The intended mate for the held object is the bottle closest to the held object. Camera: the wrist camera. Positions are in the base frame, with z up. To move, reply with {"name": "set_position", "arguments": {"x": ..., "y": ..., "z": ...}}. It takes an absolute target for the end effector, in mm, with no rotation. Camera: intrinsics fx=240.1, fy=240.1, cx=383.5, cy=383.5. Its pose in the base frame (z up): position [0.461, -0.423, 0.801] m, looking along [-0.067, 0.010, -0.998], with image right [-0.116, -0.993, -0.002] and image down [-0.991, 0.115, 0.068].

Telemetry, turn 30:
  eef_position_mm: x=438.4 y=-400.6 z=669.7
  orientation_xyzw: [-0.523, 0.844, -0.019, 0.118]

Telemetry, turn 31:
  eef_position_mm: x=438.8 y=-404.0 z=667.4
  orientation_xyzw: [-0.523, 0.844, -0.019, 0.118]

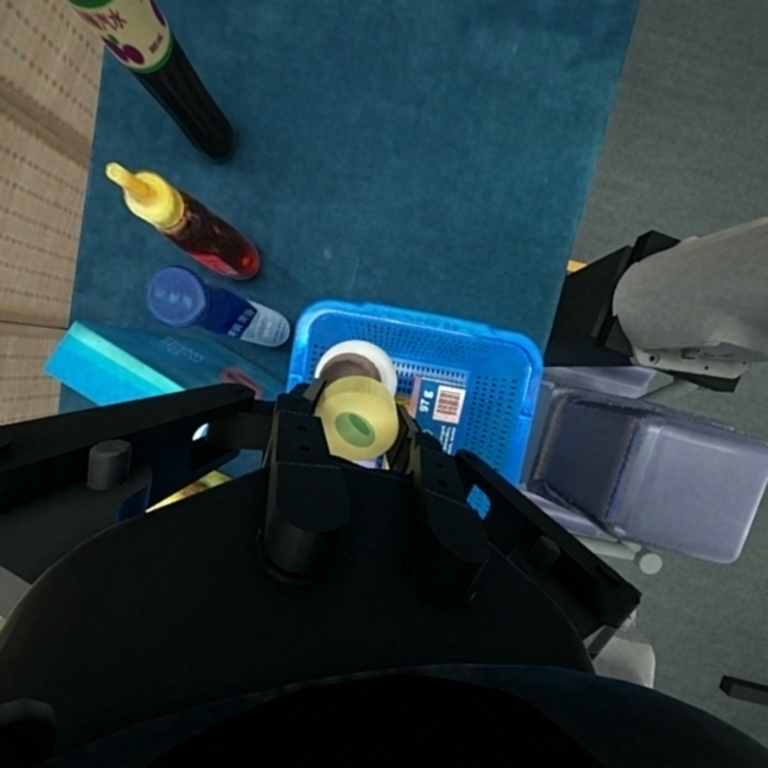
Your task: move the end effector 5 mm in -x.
{"name": "set_position", "arguments": {"x": 433.8, "y": -404.0, "z": 667.4}}
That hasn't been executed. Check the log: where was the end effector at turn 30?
x=438.4 y=-400.6 z=669.7
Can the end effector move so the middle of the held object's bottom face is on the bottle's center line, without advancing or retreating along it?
{"name": "set_position", "arguments": {"x": 450.4, "y": -396.7, "z": 667.4}}
